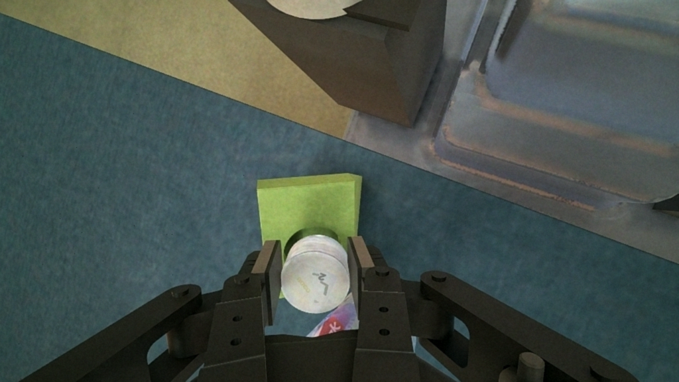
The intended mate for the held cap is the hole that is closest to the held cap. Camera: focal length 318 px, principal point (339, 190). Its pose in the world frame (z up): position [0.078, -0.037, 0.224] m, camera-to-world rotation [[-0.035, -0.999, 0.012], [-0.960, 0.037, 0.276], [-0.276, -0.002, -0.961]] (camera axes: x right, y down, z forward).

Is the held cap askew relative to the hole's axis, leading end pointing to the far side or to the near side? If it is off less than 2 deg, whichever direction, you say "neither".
far side
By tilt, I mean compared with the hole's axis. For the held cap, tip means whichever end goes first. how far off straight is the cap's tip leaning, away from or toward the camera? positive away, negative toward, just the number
+8.6°
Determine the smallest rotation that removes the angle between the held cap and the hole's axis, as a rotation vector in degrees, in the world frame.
[12, -7, 1]
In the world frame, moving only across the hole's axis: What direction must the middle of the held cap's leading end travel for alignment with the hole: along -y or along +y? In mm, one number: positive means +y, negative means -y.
0.6
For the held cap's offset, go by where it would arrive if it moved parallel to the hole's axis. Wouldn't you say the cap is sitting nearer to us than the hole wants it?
Yes
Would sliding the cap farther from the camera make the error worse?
No
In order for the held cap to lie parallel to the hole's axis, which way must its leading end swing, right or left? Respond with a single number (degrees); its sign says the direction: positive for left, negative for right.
11.1
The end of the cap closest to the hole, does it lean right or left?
It leans right.
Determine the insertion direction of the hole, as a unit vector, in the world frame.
[0.35, 0.45, -0.82]
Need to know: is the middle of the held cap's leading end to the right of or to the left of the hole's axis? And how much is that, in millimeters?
right, 0.8 mm
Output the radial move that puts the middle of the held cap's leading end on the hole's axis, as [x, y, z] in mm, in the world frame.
[-1.7, 0.6, -0.4]
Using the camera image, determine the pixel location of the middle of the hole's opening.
(313, 253)
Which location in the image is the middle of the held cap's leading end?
(317, 262)
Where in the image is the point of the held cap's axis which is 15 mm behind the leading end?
(315, 277)
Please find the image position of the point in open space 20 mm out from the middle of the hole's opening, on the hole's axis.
(319, 272)
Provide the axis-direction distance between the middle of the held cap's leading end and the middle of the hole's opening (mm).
13.5 mm
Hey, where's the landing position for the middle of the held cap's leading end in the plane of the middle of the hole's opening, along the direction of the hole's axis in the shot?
(314, 250)
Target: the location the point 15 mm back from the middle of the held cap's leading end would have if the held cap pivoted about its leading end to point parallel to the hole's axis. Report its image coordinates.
(322, 279)
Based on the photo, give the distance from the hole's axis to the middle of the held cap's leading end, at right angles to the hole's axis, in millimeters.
1.8 mm
